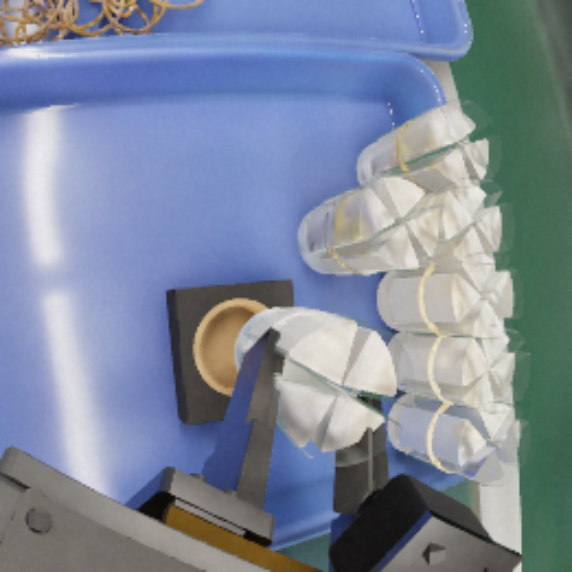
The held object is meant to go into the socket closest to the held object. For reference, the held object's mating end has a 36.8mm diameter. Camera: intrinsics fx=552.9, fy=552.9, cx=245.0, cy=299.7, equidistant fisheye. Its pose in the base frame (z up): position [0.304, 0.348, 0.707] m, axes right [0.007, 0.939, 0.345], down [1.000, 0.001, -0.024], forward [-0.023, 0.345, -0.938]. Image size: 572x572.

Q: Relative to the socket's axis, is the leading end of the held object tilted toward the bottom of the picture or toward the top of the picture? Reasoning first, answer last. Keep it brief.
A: Leading end at (276, 351)
50 mm back along its center line: (319, 376)
If it were straight, that would be at (336, 360)
The difference has a component of 19.0 px toward the bottom of the picture
At about 3.03 px/mm, that's 19.0 / 3.03 = 6.3 mm
Its tail end leans asin(6.3 / 50) = 7° that way, so its leading end points toward the top of the picture
Final answer: Up

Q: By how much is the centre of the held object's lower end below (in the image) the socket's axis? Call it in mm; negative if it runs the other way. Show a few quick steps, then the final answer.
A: Leading end at (276, 351), socket at (241, 348)
Gap along the axis ≈ 33.1 mm
Pushed straight in, it lands at (248, 346)
Its miss has a component of 2.3 px toward the top of the picture
Scale that way ≈ 2.13 px/mm
Offset = 2.3 / 2.13 = 1.1 mm
Final answer: -1.1

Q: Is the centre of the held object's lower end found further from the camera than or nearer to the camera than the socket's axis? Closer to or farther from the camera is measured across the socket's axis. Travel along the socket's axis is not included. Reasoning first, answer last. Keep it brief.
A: Leading end at (276, 351), socket at (241, 348)
Gap along the axis ≈ 33.1 mm
Pushed straight in, it lands at (248, 346)
Its miss has a component of 7.0 px further from the camera
Scale that way ≈ 2.0 px/mm
Offset = 7.0 / 2.0 = 3.5 mm
Final answer: Further

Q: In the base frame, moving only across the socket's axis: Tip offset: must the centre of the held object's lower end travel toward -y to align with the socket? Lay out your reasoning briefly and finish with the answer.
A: Move toward the bottom of the picture ≈ 1.1 mm, along [0.98, -0.18, 0.00]
Move further from the camera ≈ -3.5 mm, along [0.18, 0.98, 0.00]
y: 1.1 × -0.18 + -3.5 × 0.98 = -3.6 mm
Final answer: Yes

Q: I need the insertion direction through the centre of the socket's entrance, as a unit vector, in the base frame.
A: [0.00, 0.00, -1.00]

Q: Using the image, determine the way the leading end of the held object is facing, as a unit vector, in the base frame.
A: [-0.11, 0.12, -0.99]

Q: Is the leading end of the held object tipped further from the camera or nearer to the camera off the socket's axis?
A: Further

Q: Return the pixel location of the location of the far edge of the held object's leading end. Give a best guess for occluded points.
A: (316, 358)

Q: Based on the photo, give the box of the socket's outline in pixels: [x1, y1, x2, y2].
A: [200, 305, 280, 390]

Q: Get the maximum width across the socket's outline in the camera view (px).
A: 85 px

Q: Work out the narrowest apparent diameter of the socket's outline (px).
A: 80 px

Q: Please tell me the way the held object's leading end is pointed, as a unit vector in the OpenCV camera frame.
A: [-0.23, -0.08, 0.97]

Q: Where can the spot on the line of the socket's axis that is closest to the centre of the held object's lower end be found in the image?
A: (268, 352)
